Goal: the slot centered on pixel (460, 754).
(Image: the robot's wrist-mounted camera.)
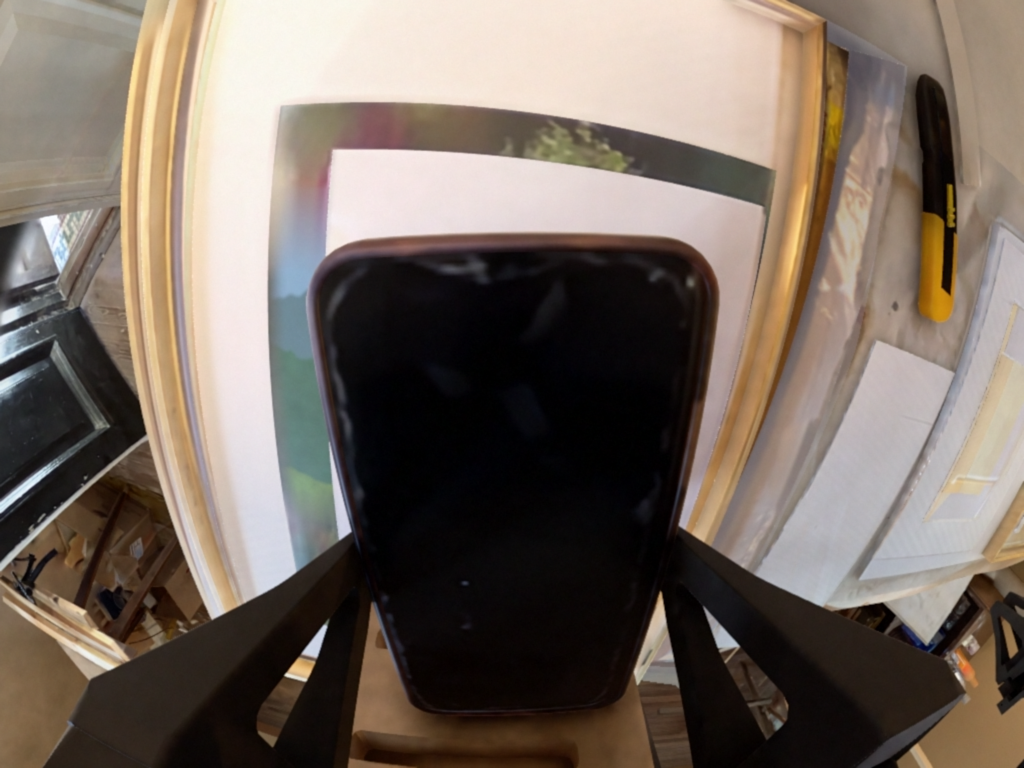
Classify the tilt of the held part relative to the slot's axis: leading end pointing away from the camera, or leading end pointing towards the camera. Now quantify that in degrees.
away, 1 deg
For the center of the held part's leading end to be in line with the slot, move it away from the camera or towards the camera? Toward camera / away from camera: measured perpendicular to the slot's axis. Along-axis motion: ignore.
towards
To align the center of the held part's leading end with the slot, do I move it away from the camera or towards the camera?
towards
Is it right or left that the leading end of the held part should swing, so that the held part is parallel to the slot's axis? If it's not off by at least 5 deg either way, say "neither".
neither
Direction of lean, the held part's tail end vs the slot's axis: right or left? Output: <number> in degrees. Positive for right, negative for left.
1
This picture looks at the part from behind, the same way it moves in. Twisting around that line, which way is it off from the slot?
Counterclockwise.
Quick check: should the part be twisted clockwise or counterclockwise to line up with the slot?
clockwise
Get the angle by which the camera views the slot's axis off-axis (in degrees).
22 deg
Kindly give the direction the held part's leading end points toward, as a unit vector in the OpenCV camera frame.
[0.01, 0.92, 0.39]
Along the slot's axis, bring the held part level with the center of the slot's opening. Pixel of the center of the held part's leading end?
(517, 707)
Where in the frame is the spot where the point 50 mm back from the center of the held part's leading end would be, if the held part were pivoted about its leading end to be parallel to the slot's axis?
(514, 627)
